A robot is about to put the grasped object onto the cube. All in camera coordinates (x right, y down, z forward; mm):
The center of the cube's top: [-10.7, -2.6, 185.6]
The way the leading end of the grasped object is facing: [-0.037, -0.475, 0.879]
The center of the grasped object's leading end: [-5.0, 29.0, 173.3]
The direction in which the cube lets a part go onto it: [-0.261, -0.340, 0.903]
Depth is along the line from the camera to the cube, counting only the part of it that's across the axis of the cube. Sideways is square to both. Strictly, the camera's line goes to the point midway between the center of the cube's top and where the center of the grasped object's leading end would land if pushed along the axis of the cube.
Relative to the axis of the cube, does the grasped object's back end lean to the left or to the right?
Left
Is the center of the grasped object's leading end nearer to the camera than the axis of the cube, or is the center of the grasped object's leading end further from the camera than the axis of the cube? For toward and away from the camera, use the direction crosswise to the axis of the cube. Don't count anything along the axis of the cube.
Further
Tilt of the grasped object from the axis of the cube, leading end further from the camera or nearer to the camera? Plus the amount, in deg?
2 deg nearer
